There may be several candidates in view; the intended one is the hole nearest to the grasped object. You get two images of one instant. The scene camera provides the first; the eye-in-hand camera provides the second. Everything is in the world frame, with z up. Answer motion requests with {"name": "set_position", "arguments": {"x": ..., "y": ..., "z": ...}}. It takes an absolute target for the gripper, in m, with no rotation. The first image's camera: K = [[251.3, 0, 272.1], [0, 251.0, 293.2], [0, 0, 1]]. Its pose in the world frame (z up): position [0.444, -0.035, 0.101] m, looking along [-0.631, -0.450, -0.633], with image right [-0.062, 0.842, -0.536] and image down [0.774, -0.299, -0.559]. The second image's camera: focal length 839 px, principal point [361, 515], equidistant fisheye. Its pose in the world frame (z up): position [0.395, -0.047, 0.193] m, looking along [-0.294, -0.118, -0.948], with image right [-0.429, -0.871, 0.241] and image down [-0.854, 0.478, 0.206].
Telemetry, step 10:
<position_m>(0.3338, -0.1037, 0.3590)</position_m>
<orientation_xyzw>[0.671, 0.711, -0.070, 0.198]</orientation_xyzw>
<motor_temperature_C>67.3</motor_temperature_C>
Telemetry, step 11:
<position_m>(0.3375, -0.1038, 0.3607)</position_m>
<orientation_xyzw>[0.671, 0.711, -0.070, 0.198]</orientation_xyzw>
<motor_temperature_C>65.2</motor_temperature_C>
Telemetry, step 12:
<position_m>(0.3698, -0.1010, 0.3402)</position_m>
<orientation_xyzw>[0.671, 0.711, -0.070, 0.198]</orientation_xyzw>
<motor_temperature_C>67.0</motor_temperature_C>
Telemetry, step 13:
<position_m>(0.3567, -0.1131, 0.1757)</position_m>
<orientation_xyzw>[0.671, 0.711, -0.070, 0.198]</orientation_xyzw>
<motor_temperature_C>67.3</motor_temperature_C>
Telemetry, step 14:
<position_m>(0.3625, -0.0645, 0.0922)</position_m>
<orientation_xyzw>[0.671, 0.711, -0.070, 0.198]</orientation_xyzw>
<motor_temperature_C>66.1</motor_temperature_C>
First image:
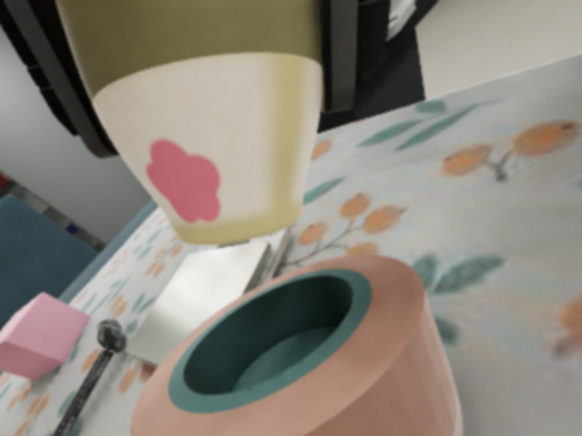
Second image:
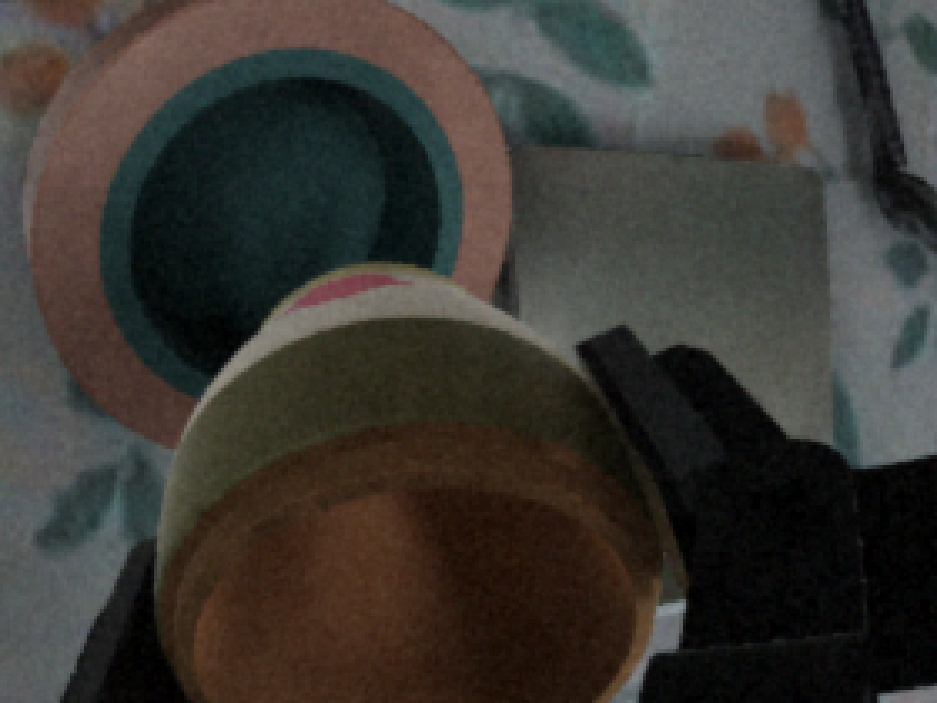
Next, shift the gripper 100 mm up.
{"name": "set_position", "arguments": {"x": 0.3625, "y": -0.0645, "z": 0.1922}}

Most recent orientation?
[0.671, 0.711, -0.070, 0.198]

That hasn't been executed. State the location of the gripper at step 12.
(0.3698, -0.1010, 0.3402)

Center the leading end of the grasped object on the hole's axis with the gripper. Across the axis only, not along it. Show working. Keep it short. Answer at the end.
Now at (0.3625, -0.0645, 0.0922)
Move by (0.0128, -0.0020, 0.0061)
x: 0.3625 + 0.0128 = 0.3753
y: -0.0645 - 0.0020 = -0.0665
z: 0.0922 + 0.0061 = 0.0983
So: {"name": "set_position", "arguments": {"x": 0.3753, "y": -0.0665, "z": 0.0983}}
